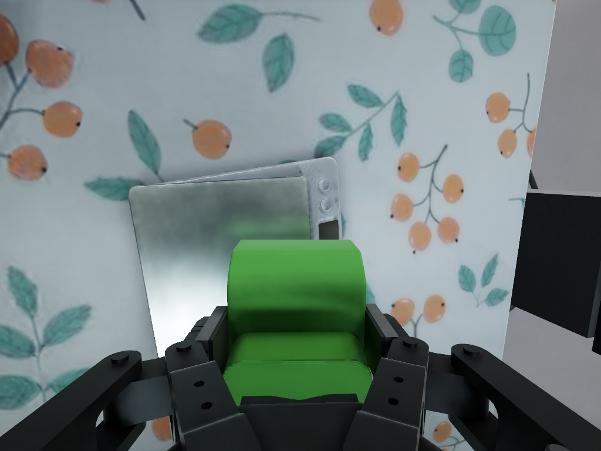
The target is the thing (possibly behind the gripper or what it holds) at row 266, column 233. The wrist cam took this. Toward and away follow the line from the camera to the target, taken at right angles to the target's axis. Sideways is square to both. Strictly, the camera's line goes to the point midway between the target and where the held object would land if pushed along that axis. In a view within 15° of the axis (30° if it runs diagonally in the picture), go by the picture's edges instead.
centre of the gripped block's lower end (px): (296, 292)
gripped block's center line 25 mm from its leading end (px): (296, 312)
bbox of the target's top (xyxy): [125, 171, 318, 364]
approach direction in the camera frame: [-0.27, -0.16, 0.95]
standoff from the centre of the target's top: 14.5 mm
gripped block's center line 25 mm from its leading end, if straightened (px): (308, 311)
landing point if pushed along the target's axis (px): (290, 284)
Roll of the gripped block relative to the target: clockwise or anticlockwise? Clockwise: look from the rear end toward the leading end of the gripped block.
clockwise
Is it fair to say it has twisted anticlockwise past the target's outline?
No
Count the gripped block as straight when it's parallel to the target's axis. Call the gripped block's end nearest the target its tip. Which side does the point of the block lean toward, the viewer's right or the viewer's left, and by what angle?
The viewer's right, 13°
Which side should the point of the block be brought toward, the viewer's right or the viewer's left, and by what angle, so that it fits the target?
The viewer's left, 13°
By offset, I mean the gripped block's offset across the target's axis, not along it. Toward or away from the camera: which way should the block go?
Toward the camera
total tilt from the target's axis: 14°
